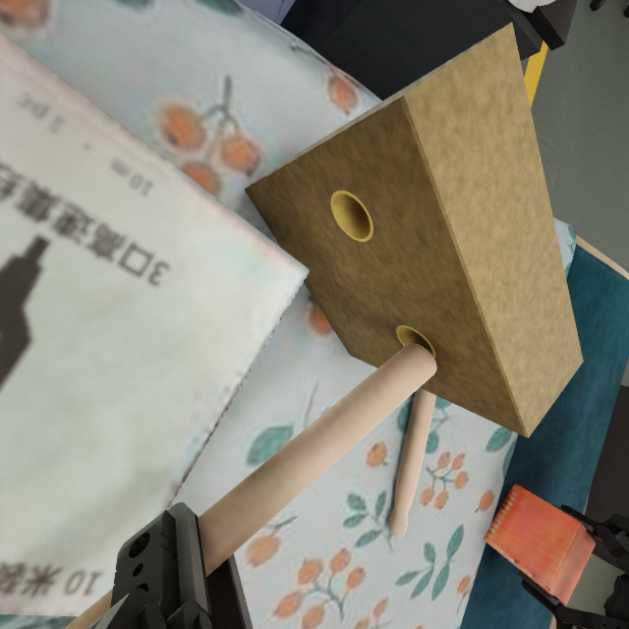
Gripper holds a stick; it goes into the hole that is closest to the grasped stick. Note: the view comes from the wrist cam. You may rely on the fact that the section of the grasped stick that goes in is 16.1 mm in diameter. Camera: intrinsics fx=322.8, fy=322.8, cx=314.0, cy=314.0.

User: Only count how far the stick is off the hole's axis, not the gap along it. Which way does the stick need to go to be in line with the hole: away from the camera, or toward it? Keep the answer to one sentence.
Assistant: It needs to go away from the camera.
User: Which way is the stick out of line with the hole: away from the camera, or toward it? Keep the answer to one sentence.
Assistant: It is out of line toward the camera.
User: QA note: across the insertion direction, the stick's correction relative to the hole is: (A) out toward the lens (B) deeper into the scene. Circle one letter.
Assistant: B
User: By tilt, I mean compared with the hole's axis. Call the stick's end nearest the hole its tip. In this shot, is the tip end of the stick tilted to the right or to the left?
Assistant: It's tilted to the right.
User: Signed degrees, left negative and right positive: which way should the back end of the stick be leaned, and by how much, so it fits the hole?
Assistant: +6°
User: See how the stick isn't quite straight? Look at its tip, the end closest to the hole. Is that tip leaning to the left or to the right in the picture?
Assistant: Right
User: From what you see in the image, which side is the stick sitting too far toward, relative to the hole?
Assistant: The right
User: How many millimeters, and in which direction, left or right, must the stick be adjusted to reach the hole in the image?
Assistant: 6.5 mm, left
